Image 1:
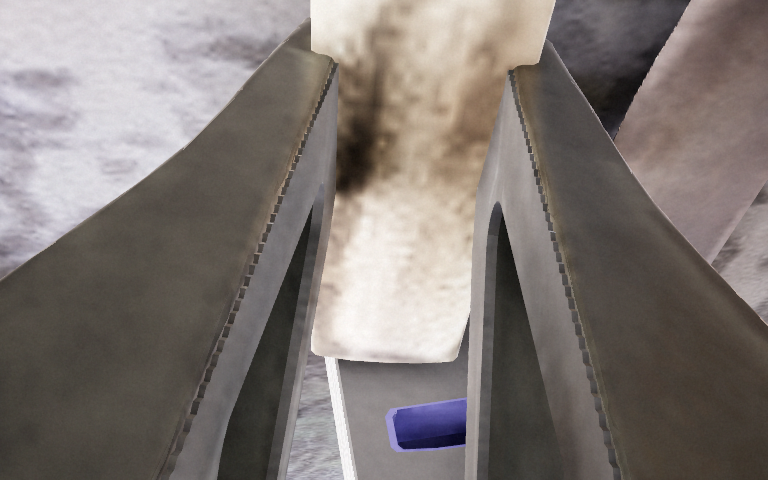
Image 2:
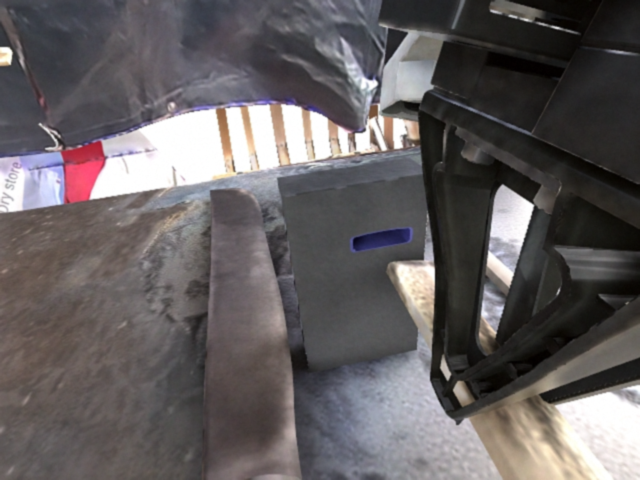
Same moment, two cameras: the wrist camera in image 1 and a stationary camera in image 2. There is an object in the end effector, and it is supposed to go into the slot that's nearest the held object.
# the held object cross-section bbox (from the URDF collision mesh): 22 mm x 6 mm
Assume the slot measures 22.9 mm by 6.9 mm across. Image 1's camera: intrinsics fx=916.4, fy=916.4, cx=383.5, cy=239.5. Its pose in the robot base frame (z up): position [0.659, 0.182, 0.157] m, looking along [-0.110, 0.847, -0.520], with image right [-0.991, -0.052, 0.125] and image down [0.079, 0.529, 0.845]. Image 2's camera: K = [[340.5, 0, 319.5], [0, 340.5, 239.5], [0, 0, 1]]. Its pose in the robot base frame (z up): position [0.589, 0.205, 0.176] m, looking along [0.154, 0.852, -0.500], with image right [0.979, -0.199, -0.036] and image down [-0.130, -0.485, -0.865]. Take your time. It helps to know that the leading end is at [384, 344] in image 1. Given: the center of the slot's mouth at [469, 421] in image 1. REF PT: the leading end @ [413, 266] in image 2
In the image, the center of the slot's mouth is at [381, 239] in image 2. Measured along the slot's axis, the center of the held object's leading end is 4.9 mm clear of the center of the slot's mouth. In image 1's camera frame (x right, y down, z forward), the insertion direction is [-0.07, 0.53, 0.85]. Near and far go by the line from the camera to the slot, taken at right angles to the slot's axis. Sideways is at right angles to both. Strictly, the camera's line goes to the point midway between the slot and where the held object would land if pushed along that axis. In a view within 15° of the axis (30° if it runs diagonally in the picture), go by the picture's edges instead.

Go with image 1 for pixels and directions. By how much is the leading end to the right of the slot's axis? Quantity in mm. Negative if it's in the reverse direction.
-15.4

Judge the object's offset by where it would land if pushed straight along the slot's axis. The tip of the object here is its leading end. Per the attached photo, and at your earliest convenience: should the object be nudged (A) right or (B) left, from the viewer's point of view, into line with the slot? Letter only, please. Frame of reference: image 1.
A

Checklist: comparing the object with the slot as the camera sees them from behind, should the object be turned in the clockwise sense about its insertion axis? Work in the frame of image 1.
No

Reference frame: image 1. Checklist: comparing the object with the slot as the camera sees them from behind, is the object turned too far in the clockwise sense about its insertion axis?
Yes

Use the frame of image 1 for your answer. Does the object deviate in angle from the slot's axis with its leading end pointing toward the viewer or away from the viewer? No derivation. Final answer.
toward

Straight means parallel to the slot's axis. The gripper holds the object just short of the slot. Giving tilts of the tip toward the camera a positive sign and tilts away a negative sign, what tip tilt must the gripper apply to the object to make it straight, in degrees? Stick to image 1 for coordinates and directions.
-3°

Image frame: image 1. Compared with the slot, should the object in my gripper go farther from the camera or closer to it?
It should go closer to the camera.

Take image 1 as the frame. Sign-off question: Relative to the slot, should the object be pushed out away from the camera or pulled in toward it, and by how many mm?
In toward the camera, 6.1 mm

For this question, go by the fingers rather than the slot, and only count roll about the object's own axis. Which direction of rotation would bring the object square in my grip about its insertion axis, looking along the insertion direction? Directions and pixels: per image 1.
Clockwise
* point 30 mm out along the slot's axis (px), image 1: [505, 332]
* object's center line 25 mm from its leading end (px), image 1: [397, 251]
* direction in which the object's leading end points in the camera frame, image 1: [-0.06, 0.57, 0.82]
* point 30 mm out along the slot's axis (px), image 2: [414, 285]
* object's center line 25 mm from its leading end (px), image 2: [443, 311]
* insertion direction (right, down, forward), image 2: [-0.18, -0.49, 0.85]
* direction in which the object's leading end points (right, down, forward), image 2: [-0.18, -0.53, 0.83]
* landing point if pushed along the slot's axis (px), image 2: [408, 260]
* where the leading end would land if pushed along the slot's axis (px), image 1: [382, 358]

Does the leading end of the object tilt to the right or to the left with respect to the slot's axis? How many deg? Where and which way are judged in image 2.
2 degrees right
